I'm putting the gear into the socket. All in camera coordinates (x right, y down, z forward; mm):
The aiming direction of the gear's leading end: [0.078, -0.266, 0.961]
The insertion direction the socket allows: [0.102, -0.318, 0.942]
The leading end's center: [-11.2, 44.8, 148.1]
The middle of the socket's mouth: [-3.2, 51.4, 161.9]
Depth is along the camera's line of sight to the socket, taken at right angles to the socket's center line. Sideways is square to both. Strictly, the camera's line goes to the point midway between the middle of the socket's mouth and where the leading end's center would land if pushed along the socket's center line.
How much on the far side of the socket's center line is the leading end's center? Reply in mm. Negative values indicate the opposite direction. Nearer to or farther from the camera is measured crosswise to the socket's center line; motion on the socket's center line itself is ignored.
-9.0

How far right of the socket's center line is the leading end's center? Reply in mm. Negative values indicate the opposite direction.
-8.9

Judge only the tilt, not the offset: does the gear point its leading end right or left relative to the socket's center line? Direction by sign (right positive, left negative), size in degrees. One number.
-1

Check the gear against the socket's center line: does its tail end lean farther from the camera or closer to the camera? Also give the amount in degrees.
Closer, 3 deg
